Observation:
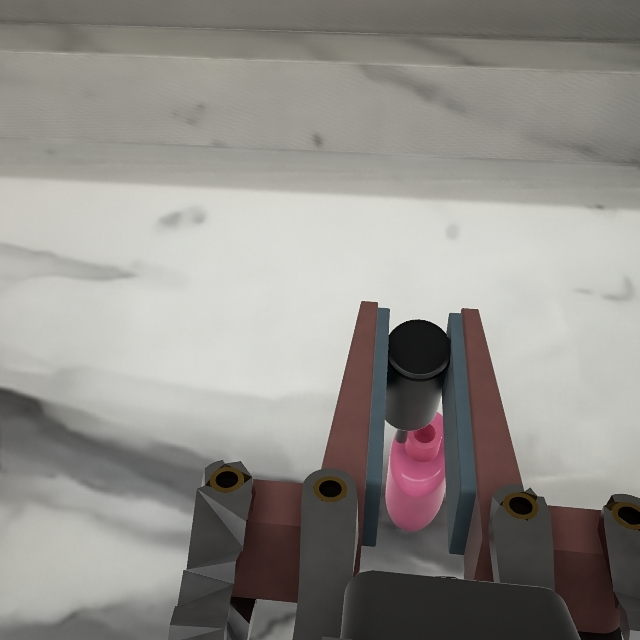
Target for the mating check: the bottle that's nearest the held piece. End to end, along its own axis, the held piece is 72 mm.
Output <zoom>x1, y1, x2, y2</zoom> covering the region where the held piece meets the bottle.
<zoom>350, 390, 450, 490</zoom>
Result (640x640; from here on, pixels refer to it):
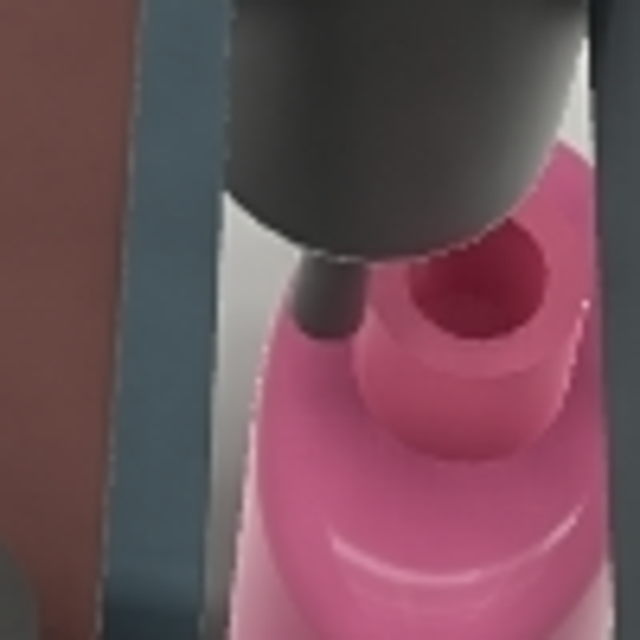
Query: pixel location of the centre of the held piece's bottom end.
(328, 304)
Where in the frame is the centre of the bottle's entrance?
(476, 274)
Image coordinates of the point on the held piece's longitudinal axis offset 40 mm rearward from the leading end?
(382, 30)
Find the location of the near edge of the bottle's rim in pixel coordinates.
(468, 339)
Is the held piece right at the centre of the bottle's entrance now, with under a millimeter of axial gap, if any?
yes
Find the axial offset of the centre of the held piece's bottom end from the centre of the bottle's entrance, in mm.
1 mm
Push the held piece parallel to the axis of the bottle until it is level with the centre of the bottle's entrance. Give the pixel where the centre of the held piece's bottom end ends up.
(327, 312)
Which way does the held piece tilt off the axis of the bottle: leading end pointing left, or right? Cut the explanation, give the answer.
left
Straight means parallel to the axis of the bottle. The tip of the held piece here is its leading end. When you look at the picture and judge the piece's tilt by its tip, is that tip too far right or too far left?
The tip is too far left.
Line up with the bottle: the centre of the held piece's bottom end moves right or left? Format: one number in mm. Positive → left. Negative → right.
-7
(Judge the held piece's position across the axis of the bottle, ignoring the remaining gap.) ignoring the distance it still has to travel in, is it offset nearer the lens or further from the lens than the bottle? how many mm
nearer the lens, 3 mm
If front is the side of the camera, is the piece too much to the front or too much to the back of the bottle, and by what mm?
Too much to the front, 3 mm.
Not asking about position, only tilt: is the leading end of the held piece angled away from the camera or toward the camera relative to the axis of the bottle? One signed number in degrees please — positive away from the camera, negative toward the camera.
7
